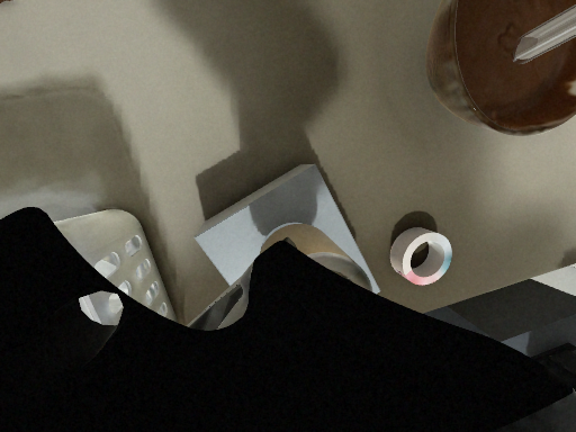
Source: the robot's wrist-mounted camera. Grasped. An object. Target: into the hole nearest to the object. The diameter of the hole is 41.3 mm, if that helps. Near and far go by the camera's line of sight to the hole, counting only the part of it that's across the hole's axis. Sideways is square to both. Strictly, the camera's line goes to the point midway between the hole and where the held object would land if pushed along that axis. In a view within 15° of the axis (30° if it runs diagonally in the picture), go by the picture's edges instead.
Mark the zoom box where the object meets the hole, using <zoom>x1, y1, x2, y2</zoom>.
<zoom>240, 150, 380, 290</zoom>
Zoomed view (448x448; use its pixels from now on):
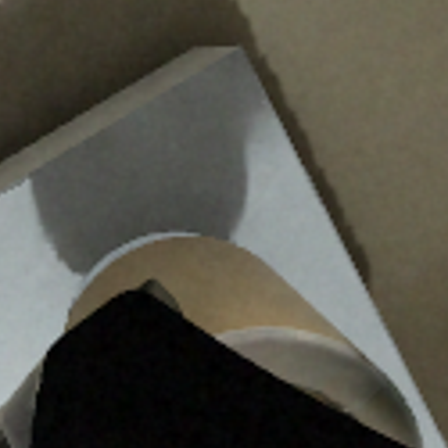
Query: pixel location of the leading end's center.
[184, 356]
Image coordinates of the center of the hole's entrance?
[170, 333]
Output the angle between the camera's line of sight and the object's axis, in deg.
26 deg
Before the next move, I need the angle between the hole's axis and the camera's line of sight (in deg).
24 deg
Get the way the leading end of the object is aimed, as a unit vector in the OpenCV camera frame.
[-0.15, -0.21, 0.97]
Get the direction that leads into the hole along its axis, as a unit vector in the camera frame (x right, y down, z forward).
[-0.18, -0.21, 0.96]
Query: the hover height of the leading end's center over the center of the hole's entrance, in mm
26.2 mm
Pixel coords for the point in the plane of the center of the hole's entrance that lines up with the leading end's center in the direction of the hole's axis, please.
[155, 303]
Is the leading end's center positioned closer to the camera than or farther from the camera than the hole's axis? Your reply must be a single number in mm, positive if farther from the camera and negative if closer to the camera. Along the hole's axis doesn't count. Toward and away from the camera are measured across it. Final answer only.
-7.2
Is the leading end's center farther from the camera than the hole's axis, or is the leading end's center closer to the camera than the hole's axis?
Closer
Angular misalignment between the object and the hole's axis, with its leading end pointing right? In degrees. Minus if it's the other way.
+2
